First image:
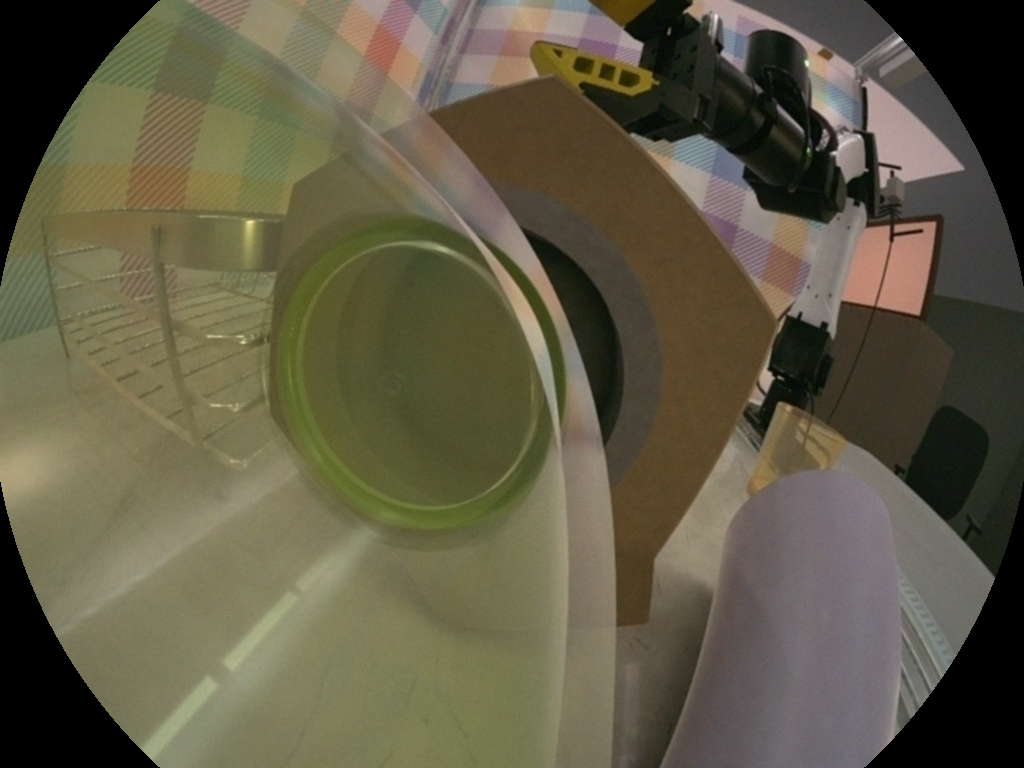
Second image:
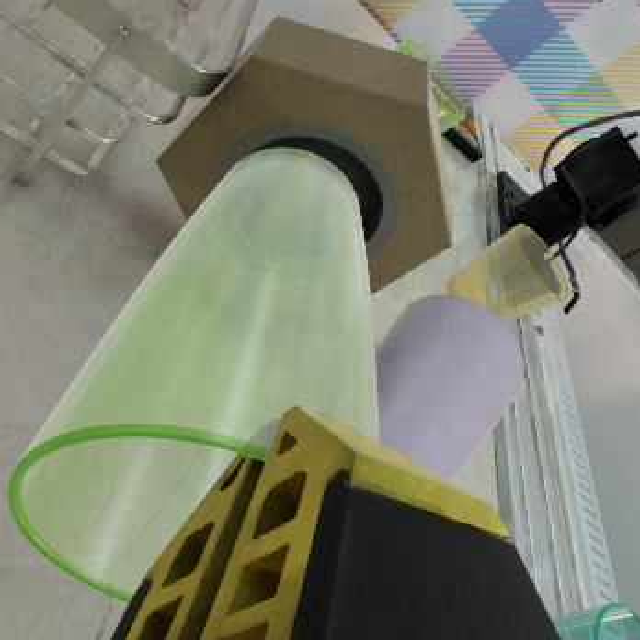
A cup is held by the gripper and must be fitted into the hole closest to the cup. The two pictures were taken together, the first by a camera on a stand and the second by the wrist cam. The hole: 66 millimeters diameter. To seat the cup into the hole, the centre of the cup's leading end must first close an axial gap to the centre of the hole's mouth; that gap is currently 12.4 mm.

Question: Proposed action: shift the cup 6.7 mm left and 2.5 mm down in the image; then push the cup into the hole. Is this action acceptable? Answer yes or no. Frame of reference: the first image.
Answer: No. That move goes the wrong way. Swing the cup's back end 4° down in the image, pivoting on its leading end. Move the cup 6.7 mm right and 2.5 mm down in the image. Then push it straight in.

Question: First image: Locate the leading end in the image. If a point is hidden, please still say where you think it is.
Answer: (403, 382)

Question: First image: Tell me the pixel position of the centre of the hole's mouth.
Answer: (461, 379)

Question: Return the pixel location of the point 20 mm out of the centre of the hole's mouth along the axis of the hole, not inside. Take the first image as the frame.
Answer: (418, 414)

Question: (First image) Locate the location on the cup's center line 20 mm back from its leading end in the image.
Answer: (334, 416)

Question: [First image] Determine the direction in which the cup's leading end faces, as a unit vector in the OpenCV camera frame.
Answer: [0.21, -0.23, 0.95]

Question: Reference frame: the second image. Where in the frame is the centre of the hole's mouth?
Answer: (306, 204)

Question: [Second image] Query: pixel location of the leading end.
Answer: (289, 210)

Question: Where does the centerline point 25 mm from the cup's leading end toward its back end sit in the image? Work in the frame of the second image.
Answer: (279, 245)

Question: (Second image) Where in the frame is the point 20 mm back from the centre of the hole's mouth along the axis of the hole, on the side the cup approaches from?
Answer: (298, 232)

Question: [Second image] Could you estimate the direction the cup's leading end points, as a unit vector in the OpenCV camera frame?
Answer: [0.11, -0.61, 0.79]

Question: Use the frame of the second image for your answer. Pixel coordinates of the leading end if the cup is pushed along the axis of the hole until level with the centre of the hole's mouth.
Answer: (295, 193)

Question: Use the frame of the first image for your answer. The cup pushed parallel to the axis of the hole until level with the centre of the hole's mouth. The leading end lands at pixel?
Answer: (431, 366)
